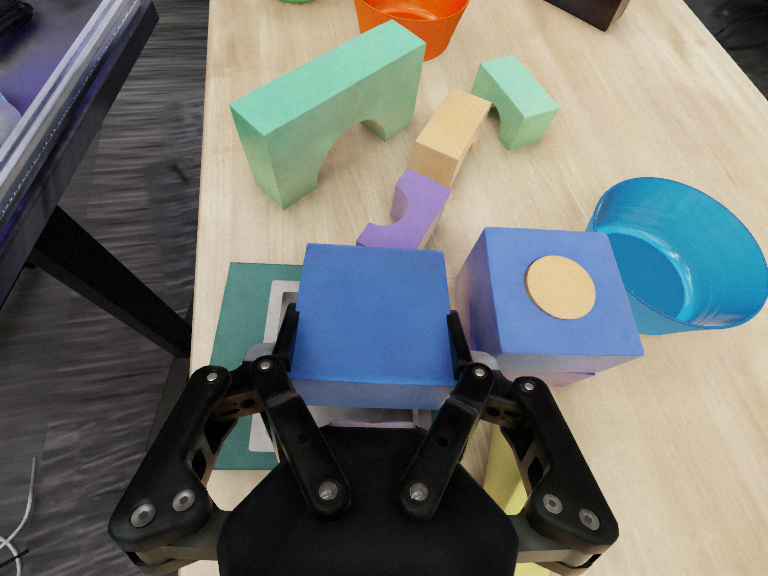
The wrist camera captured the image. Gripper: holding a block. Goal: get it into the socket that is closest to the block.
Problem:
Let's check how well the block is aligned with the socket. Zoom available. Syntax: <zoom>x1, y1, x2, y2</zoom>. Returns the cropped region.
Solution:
<zoom>180, 196, 560, 576</zoom>
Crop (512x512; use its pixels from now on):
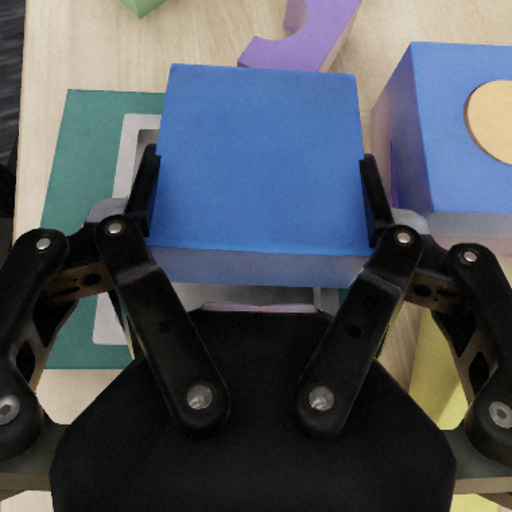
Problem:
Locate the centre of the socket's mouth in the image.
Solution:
(224, 220)
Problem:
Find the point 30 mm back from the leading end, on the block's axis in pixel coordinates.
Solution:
(260, 157)
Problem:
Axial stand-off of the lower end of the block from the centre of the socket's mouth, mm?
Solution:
Hard to tell when looking along the axis: roughly 0 to 22 mm. A side view would settle it.
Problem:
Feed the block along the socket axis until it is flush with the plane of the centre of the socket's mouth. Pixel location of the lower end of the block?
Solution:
(255, 199)
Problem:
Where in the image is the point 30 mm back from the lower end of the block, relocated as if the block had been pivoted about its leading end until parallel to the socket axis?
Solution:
(260, 170)
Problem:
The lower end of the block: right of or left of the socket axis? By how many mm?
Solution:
right, 12.9 mm
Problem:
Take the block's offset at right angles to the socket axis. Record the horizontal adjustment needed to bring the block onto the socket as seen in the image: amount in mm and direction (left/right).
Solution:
12.9 mm left
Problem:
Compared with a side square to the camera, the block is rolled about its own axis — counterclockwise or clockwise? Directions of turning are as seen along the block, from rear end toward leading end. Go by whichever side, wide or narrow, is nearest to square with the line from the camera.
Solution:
counterclockwise
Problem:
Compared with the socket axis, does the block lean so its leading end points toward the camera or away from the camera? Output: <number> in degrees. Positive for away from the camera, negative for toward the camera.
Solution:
-9.5
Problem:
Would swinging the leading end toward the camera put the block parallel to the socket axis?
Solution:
no
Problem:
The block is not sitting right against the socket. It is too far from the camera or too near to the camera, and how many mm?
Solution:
Too far from the camera, by 9.8 mm.
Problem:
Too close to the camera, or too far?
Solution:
Too far.
